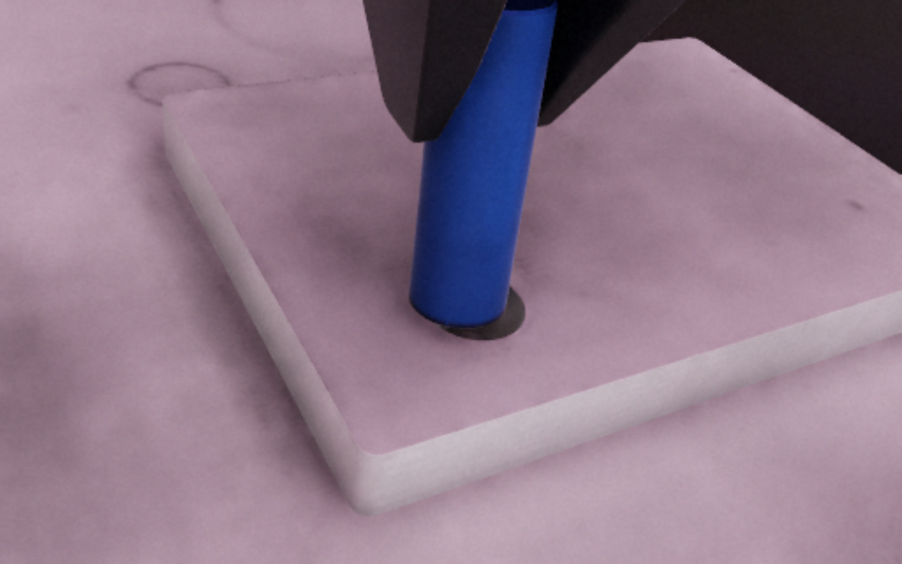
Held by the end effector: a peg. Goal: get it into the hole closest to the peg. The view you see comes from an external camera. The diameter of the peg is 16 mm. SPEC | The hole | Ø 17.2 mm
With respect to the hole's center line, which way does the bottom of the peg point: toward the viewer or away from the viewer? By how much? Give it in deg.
5 degrees toward

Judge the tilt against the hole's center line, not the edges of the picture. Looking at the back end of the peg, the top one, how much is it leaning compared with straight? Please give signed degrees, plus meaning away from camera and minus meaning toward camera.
+5°

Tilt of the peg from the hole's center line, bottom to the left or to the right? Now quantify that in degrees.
3 degrees right

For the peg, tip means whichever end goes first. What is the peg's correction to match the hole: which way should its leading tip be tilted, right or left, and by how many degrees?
Left, 3 degrees

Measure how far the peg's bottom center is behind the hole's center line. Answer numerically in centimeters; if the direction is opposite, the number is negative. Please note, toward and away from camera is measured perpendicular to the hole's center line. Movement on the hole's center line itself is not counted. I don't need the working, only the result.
-0.28

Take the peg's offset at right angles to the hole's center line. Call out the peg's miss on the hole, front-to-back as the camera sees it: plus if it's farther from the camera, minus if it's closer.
-2.8 mm

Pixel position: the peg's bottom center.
[457, 301]

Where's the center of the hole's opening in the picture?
[474, 304]

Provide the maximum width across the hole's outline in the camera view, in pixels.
102

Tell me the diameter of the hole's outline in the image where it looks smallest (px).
65

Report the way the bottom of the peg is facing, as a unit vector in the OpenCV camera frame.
[-0.11, 0.83, 0.55]

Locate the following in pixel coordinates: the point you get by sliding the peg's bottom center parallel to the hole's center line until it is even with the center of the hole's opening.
[455, 311]

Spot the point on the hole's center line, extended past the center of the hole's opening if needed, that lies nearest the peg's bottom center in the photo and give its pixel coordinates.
[476, 294]

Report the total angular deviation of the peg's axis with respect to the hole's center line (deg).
6
